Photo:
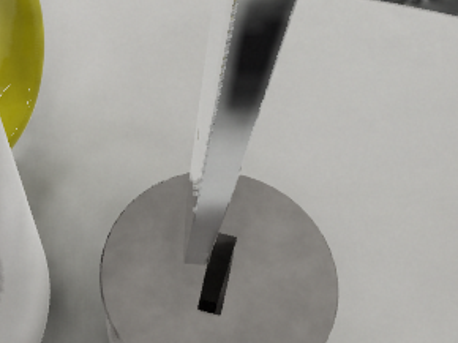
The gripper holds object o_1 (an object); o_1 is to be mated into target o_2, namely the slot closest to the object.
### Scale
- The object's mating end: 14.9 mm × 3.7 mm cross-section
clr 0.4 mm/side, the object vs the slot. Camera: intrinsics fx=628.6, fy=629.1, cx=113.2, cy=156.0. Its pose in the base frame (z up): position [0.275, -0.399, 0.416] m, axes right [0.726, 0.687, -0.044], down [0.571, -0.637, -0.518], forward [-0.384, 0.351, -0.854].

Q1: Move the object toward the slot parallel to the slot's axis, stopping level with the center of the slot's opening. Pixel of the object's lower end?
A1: (189, 267)
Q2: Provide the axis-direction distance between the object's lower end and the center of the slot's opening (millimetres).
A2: 14
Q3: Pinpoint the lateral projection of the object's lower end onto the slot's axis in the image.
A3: (226, 240)
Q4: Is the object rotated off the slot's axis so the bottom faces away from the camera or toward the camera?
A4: away
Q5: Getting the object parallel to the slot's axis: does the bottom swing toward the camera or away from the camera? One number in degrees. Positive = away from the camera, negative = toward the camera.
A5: -7
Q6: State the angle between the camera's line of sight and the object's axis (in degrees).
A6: 17
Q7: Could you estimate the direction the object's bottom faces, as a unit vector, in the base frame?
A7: [-0.08, 0.10, -0.99]
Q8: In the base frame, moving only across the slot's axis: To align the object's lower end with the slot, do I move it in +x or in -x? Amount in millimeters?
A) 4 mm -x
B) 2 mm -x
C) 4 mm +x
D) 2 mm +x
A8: C
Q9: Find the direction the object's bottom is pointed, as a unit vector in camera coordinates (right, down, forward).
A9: [0.06, 0.40, 0.91]
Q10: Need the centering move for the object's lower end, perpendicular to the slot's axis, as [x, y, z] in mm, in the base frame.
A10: [4.4, 2.6, 0.0]
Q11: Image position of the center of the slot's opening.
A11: (217, 272)
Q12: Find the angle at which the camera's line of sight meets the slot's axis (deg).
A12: 22
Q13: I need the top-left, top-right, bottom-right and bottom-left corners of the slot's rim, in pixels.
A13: (214, 231), (237, 237), (220, 316), (196, 309)
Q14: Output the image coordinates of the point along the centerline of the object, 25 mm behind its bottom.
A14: (207, 178)
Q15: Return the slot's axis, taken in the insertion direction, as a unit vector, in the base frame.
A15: [0.00, 0.00, -1.00]
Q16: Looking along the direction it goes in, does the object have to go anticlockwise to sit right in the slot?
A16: No
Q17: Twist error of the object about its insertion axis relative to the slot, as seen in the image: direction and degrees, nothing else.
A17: counterclockwise 11°
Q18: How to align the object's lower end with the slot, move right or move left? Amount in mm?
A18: 5 mm right
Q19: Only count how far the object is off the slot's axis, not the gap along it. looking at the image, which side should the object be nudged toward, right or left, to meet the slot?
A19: right
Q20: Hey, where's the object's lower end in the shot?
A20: (194, 235)
